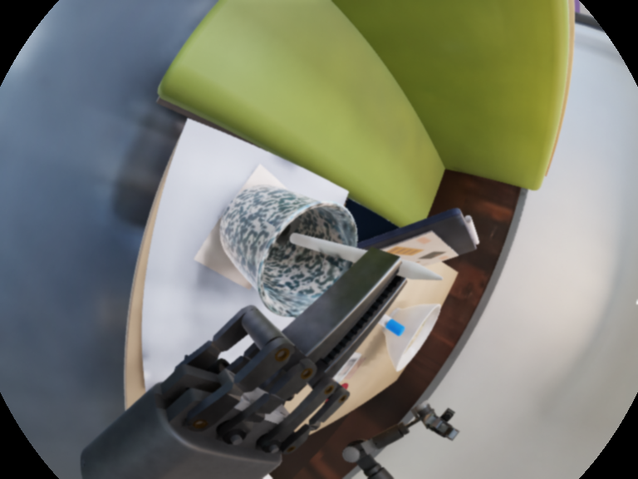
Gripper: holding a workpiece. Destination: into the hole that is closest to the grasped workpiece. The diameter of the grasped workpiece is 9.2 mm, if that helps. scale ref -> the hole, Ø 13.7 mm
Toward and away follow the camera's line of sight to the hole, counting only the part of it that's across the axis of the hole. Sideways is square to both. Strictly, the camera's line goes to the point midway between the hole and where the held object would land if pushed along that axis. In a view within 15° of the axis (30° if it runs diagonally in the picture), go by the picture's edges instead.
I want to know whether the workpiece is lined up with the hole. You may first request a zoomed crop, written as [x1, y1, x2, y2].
[210, 180, 310, 280]
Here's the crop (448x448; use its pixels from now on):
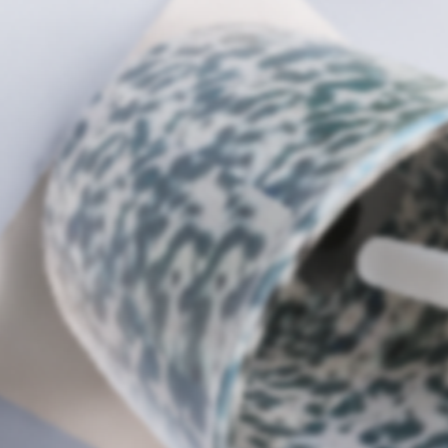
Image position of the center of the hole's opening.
(331, 218)
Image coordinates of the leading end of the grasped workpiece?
(371, 259)
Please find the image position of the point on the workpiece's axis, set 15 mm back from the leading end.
(418, 272)
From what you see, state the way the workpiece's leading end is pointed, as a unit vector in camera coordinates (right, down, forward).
[-0.64, -0.16, 0.75]
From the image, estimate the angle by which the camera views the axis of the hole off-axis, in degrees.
40
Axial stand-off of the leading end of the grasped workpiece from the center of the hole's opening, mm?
7.0 mm
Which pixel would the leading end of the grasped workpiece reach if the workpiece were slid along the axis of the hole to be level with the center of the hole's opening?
(350, 246)
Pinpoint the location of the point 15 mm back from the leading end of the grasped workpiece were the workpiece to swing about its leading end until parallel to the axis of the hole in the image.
(420, 288)
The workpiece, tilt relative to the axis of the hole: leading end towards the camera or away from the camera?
away
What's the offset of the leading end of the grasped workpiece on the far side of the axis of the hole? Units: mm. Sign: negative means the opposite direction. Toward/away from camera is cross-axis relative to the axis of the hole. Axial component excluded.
+7.8
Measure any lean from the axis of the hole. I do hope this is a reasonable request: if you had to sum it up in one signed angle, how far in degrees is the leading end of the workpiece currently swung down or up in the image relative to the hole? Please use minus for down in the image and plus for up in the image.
-9°
